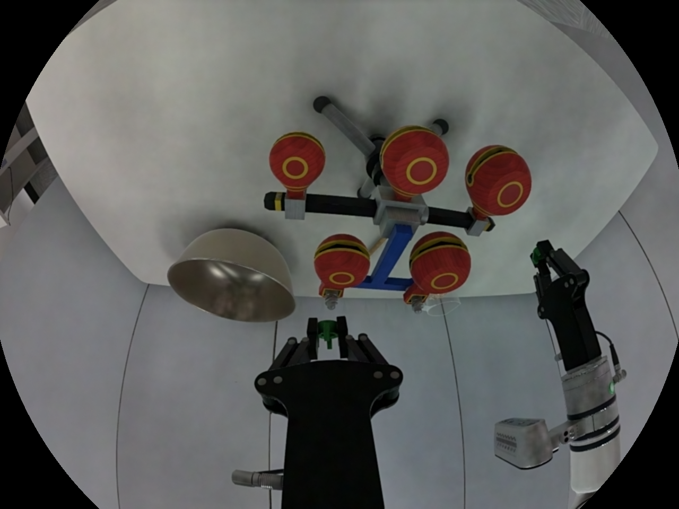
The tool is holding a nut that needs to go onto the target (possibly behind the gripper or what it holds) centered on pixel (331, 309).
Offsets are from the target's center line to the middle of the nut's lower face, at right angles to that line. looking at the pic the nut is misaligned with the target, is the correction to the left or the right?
to the right
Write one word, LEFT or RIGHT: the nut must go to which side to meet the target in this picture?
RIGHT
